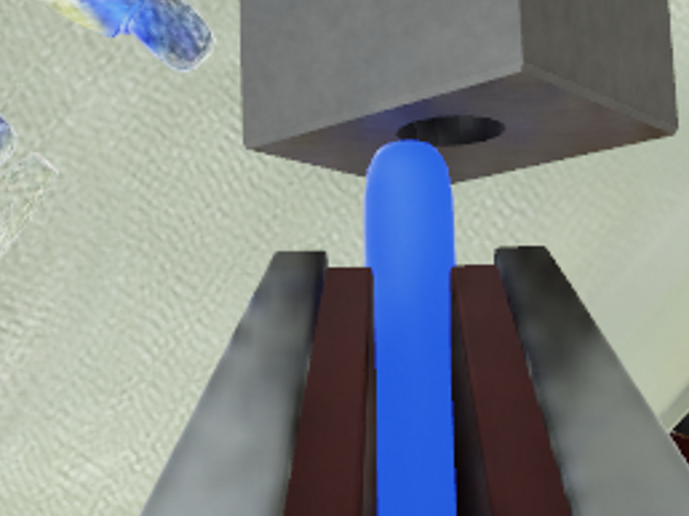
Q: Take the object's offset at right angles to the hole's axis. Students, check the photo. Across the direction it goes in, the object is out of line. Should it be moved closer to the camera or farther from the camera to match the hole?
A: Farther
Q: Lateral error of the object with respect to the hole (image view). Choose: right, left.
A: Left
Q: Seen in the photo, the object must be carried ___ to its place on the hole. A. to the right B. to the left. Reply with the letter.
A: A
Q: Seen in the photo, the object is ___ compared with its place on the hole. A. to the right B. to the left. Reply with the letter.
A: B
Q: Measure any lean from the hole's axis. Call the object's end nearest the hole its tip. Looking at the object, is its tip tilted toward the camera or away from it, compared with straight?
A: away
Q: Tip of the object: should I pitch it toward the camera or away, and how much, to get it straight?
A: Toward, 15°
